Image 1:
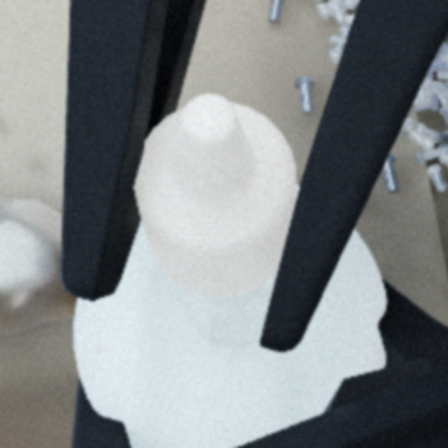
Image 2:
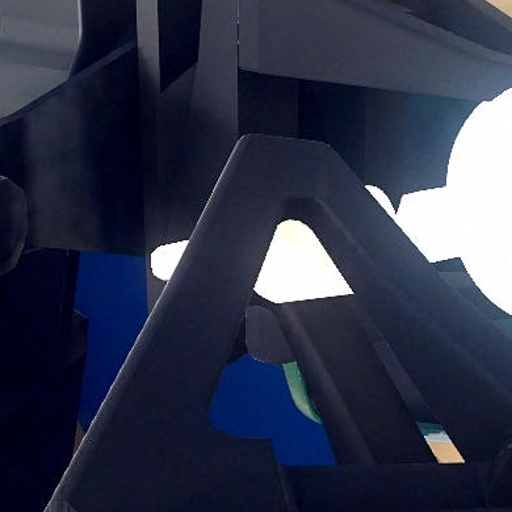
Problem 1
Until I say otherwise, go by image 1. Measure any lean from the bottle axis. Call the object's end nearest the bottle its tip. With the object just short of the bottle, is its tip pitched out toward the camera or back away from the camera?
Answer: Back away from the camera
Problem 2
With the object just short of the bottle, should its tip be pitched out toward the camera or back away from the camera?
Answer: Out toward the camera
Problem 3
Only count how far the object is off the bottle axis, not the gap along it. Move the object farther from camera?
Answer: No
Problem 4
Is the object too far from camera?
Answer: Yes
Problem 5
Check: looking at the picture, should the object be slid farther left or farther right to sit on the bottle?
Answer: Farther right
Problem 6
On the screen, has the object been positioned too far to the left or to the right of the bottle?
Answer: It has been positioned too far to the left.
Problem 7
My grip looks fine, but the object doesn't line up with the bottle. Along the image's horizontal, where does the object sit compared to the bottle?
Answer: To the left of it.
